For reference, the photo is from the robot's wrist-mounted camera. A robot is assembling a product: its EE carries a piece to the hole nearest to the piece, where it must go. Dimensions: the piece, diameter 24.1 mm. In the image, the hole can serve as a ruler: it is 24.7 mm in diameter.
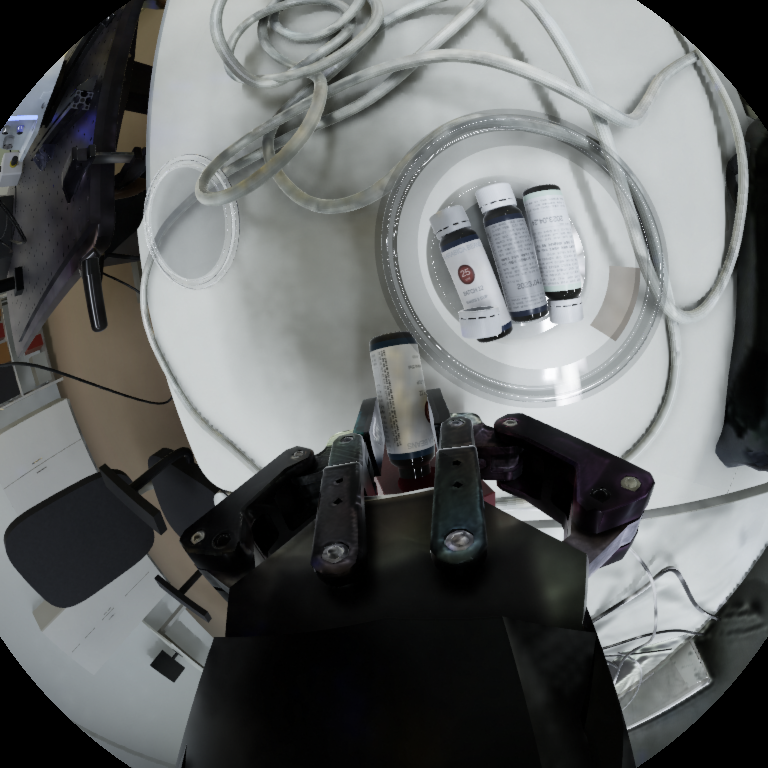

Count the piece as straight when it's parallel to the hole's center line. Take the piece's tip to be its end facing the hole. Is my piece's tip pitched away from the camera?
No.
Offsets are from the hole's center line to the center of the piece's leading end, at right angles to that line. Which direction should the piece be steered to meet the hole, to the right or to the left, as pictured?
It should be steered to the right.
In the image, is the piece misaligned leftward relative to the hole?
Yes
